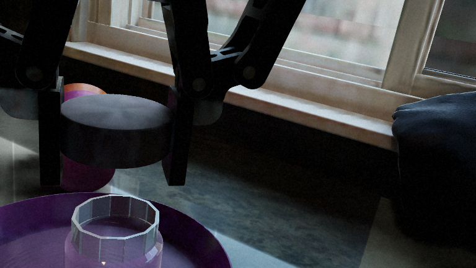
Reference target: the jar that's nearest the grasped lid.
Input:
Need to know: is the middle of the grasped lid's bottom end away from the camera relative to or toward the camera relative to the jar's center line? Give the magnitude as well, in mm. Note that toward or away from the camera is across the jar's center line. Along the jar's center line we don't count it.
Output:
3 mm toward
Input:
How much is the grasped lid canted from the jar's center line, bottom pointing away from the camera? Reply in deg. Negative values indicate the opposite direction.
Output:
1
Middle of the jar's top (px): [117, 214]
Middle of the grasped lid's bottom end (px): [116, 145]
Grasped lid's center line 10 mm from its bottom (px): [117, 121]
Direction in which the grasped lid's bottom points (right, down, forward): [-0.15, 0.92, 0.35]
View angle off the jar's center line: 58°
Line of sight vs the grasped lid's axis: 66°
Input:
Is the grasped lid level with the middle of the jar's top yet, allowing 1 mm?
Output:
No
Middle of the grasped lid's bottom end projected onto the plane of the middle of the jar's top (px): [111, 218]
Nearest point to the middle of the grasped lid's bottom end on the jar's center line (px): [122, 143]
